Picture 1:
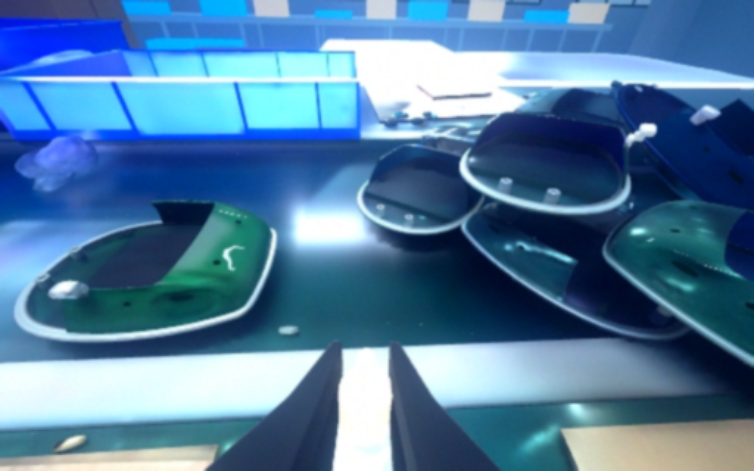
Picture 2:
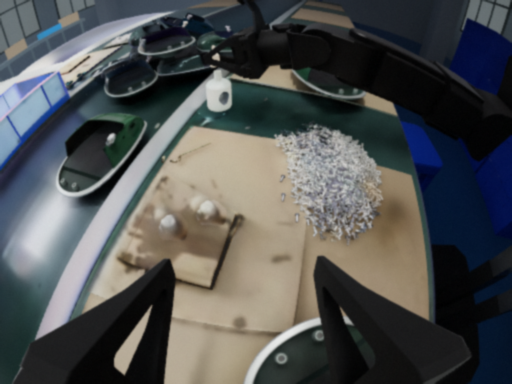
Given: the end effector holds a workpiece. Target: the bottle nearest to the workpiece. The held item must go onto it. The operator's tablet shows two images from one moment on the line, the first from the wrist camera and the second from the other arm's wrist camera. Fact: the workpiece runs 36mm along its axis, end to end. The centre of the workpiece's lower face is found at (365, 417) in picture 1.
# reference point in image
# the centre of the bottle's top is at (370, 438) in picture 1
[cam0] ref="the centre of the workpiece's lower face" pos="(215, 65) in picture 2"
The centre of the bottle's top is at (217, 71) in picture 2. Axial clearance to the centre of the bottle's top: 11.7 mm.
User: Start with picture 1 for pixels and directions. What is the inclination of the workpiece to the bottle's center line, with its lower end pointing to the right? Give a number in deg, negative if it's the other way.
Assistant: 1
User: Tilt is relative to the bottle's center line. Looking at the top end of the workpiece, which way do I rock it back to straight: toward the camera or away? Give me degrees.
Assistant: Toward the camera, 3°
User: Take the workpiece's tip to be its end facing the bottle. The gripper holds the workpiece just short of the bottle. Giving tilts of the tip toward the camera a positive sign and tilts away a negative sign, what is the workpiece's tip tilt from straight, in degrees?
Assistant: +3°
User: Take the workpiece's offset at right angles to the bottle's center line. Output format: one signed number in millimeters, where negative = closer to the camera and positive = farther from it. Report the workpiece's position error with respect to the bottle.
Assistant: 2
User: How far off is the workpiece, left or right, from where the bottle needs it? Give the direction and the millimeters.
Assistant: 2 mm left
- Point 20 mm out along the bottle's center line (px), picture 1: (371, 413)
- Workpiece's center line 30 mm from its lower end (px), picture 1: (363, 365)
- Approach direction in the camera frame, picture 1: [-0.02, 0.79, 0.61]
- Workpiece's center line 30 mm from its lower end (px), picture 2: (213, 49)
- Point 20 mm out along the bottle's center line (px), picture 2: (216, 60)
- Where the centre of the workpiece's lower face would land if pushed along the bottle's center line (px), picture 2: (215, 71)
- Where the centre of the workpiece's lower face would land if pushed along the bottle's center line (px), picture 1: (365, 431)
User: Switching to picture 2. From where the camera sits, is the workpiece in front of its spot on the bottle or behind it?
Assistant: in front
